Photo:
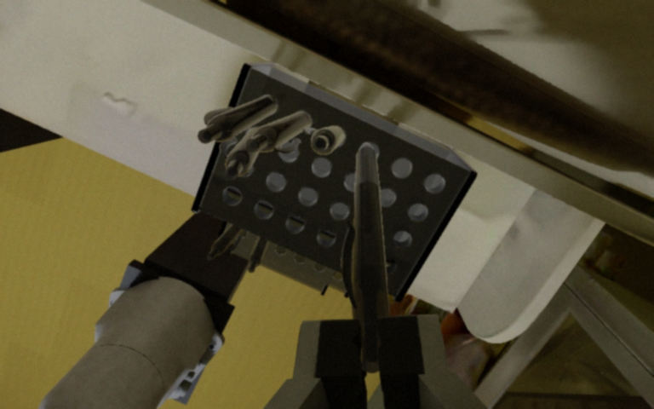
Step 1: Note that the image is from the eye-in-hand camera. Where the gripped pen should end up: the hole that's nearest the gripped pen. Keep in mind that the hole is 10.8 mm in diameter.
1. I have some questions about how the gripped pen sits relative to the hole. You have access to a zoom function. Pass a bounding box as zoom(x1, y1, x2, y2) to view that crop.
zoom(340, 90, 440, 190)
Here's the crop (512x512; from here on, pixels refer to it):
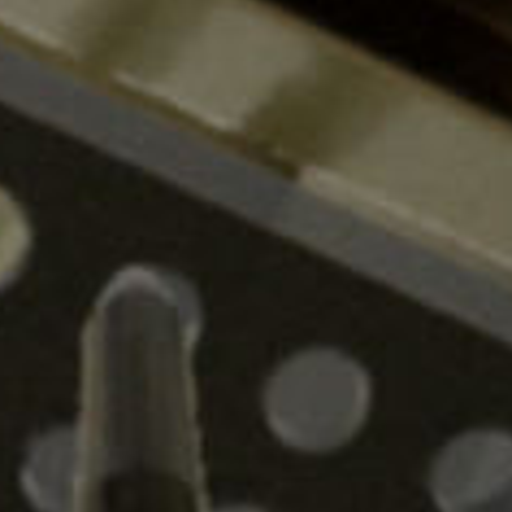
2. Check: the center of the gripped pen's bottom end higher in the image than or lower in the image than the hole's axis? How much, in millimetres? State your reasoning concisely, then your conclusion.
Leading end at [134, 280], hole at [147, 322]
Gap along the axis ≈ 8.3 mm
Pushed straight in, it lands at [132, 267]
Its miss has a component of 55.0 px up in the image
Scale that way ≈ 9.23 px/mm
Offset = 55.0 / 9.23 = 6.0 mm
Answer: 6.0 mm higher
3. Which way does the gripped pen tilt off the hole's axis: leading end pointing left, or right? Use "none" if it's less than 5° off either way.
none
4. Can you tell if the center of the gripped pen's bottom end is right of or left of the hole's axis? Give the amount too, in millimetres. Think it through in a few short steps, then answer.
Leading end at [134, 280], hole at [147, 322]
Gap along the axis ≈ 8.3 mm
Pushed straight in, it lands at [132, 267]
Its miss has a component of 16.8 px left
Scale that way ≈ 9.25 px/mm
Offset = 16.8 / 9.25 = 1.8 mm
Answer: 1.8 mm left
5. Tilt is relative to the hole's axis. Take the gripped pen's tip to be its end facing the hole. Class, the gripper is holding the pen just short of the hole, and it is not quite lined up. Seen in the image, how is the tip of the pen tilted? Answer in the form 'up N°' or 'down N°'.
up 11°
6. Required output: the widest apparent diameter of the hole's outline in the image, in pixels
102
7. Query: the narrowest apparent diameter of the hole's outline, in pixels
98
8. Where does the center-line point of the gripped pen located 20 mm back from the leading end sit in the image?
[136, 356]
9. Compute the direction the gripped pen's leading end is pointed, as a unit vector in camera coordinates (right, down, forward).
[0.07, -0.49, 0.87]
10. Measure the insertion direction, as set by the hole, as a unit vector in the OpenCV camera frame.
[0.07, -0.31, 0.95]
